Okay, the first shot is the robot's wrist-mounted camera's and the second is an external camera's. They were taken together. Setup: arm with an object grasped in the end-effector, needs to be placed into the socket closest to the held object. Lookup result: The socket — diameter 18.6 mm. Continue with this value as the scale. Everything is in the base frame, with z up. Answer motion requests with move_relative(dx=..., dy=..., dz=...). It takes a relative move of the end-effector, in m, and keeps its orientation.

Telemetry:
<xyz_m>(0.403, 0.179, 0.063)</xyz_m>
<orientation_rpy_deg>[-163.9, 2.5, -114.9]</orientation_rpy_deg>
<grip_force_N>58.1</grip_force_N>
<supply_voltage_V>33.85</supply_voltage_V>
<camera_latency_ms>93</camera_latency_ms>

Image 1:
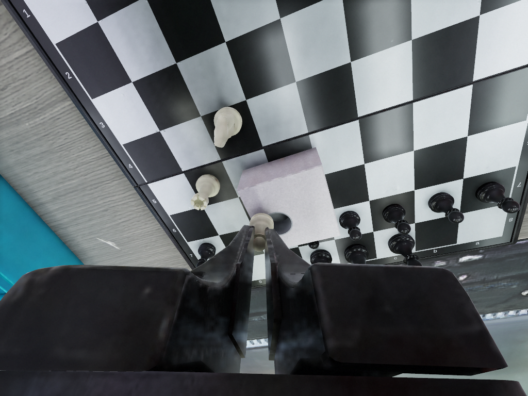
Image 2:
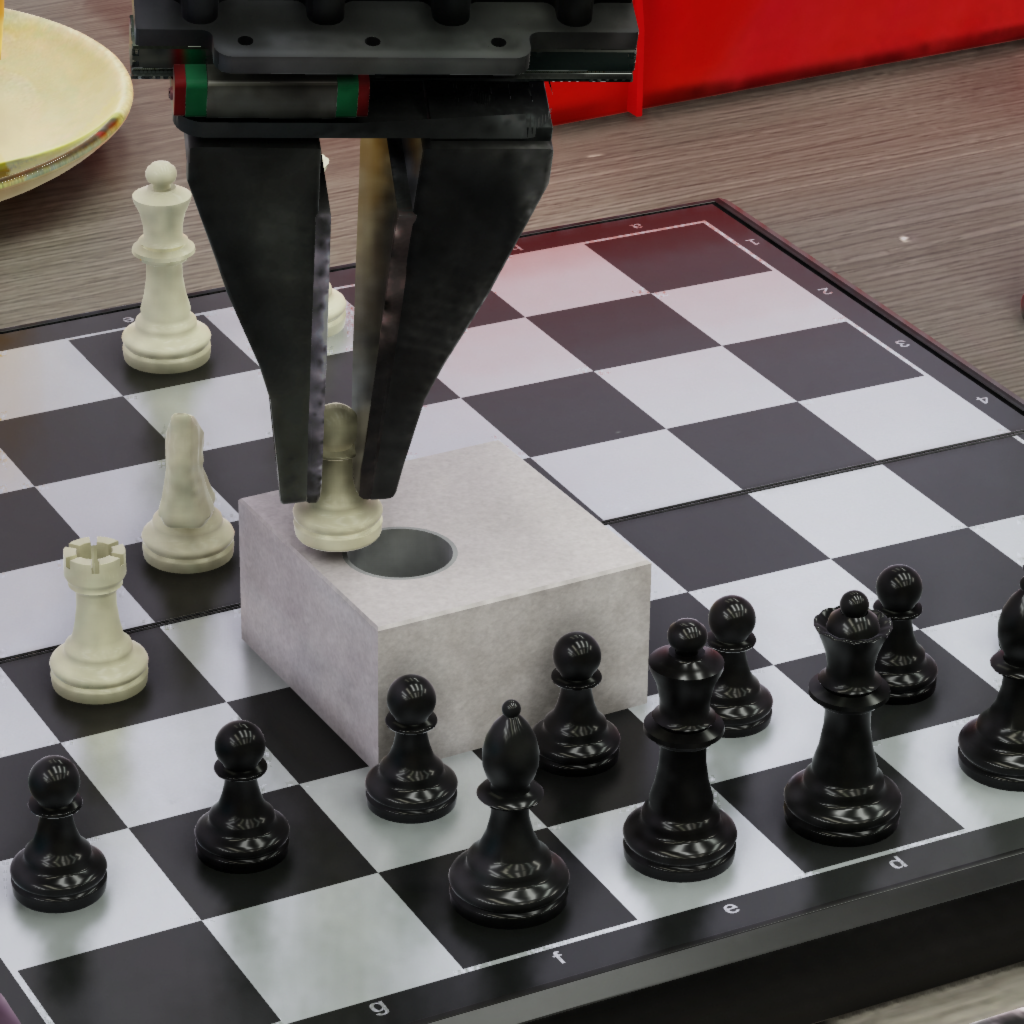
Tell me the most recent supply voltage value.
33.85 V

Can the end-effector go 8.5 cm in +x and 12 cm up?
move_relative(dx=0.085, dy=0.000, dz=0.120)

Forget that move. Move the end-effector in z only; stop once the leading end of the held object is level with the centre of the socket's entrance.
move_relative(dx=0.000, dy=0.000, dz=-0.003)
